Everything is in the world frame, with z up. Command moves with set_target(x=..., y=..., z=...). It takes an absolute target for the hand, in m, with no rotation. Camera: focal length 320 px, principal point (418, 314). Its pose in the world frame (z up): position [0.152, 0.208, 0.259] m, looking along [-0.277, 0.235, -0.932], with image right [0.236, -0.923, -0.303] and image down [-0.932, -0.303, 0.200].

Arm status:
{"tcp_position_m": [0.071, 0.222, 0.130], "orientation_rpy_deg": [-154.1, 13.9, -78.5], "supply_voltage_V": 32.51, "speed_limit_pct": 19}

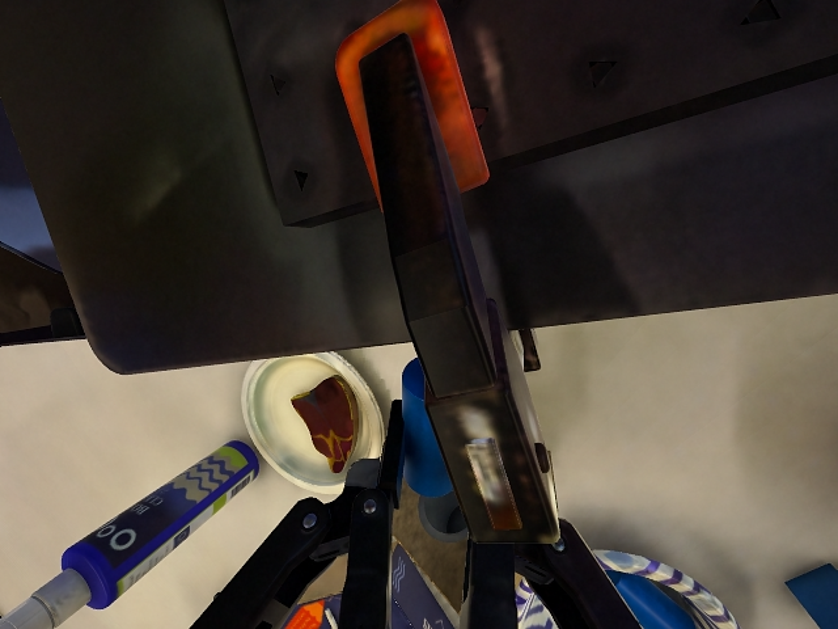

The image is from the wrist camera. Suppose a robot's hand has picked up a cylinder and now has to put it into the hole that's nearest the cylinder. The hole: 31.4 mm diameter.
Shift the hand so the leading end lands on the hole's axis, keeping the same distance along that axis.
set_target(x=0.070, y=0.224, z=0.130)

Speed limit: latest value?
19%

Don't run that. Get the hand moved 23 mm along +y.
set_target(x=0.071, y=0.245, z=0.130)
